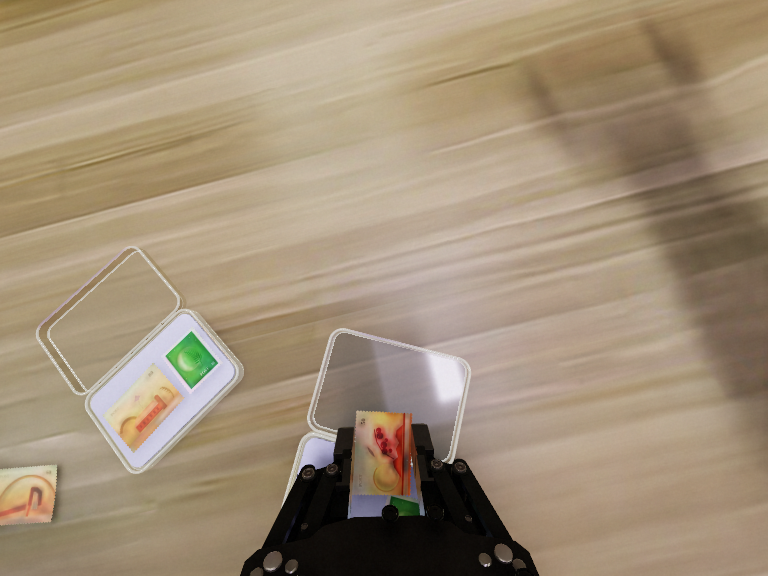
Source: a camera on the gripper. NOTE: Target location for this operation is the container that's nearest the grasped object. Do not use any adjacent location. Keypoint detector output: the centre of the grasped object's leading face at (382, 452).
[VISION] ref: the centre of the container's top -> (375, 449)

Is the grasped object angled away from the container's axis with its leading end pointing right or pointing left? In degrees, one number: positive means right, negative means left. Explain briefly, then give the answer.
Leading end at (382, 452)
10 mm back along its center line: (383, 457)
If it were straight, that would be at (380, 457)
The difference has a component of 2.0 px right
At about 2.06 px/mm, that's 2.0 / 2.06 = 1.0 mm
Its back end leans asin(1.0 / 10) = 6° that way, so its leading end points left
Answer: -6

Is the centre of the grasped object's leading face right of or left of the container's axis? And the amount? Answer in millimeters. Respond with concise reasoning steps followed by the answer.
Leading end at (382, 452), container at (375, 449)
Gap along the axis ≈ 2.4 mm
Pushed straight on, it lands at (383, 450)
Its miss has a component of 7.5 px right
Scale that way ≈ 1.91 px/mm
Offset = 7.5 / 1.91 = 3.9 mm
Answer: right, 3.9 mm

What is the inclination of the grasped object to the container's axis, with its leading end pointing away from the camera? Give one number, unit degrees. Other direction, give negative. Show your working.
If it were straight, the grasped object would be seen about 16° from end-on
It's seen about 14° from end-on
Its back end leans 16 - 14 = 2° towards the camera, so its leading end points away from the camera
Answer: +2

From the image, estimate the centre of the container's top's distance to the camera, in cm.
19.4 cm
